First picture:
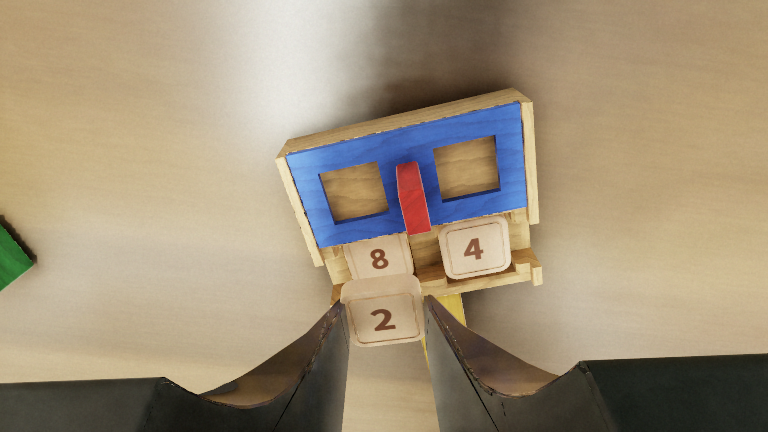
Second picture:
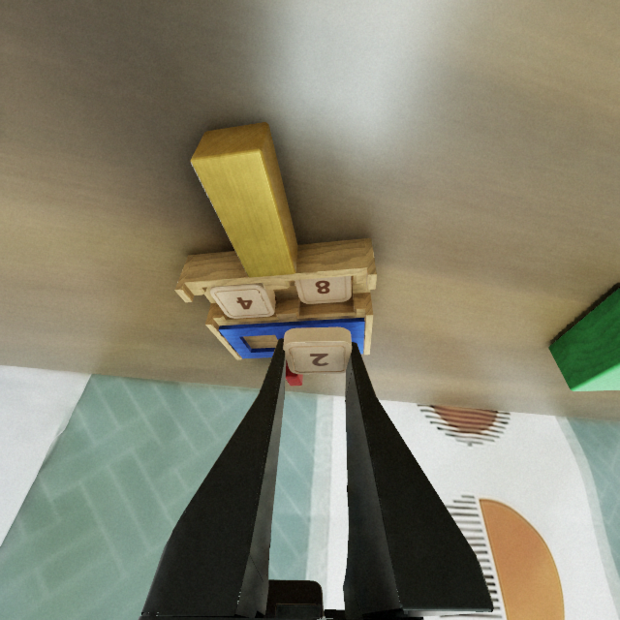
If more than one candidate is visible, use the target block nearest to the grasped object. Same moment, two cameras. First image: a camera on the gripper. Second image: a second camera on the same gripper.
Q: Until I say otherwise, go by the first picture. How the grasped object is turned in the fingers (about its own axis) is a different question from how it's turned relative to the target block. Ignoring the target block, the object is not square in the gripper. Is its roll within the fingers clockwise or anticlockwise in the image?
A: Anticlockwise
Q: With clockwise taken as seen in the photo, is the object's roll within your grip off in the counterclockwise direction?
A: Yes
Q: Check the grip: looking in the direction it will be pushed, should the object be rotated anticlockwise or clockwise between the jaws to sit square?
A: It should be rotated clockwise between the jaws.
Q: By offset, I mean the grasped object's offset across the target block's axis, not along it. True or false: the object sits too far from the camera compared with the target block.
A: False
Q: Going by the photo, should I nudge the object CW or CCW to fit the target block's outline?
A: Nudge it 4° CCW.
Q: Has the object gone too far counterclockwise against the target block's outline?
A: No
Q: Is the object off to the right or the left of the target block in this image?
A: The right
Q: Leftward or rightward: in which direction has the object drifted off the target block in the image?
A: Rightward
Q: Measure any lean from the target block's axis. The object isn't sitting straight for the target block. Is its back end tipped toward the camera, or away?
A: Away
